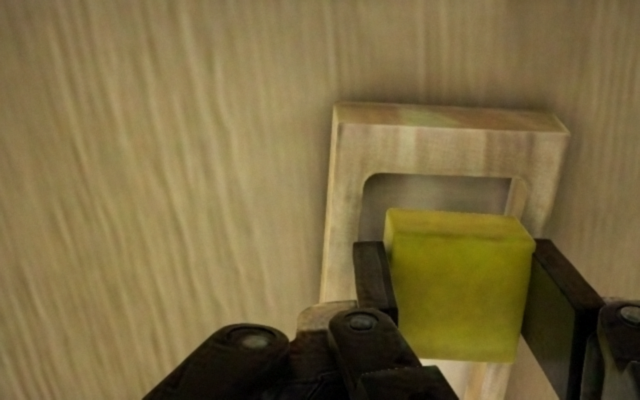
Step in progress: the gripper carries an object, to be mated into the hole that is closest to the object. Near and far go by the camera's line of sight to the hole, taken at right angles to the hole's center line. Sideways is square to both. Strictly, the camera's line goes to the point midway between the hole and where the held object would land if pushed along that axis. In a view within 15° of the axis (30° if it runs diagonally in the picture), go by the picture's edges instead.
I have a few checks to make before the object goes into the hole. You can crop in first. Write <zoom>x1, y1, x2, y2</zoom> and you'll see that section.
<zoom>270, 30, 640, 400</zoom>
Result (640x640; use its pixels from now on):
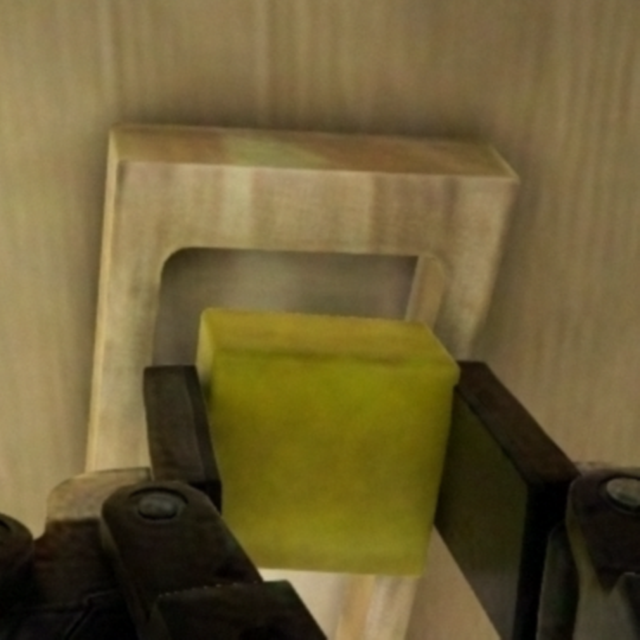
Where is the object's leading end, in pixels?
(300, 414)
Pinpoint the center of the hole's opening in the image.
(288, 372)
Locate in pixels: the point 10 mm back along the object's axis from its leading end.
(313, 445)
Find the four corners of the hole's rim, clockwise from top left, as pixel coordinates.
(164, 245), (452, 257), (398, 483), (137, 476)
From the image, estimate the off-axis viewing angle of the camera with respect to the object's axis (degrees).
26.1
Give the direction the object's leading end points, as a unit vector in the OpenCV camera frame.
[-0.01, -0.32, 0.95]
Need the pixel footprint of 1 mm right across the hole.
7.0
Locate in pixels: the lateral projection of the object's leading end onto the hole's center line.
(295, 391)
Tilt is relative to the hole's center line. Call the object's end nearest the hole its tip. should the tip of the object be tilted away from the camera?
no
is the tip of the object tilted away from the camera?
yes
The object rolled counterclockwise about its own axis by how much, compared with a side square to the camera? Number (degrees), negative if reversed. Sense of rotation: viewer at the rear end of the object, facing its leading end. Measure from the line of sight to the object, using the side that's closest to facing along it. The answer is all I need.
-27.7
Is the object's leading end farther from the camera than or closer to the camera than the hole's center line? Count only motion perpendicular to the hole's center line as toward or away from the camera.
farther
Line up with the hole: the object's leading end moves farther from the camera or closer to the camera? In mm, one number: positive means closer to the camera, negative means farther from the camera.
4.0
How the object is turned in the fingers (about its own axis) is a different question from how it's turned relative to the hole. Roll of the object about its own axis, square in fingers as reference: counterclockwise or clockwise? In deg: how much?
5.2 degrees clockwise
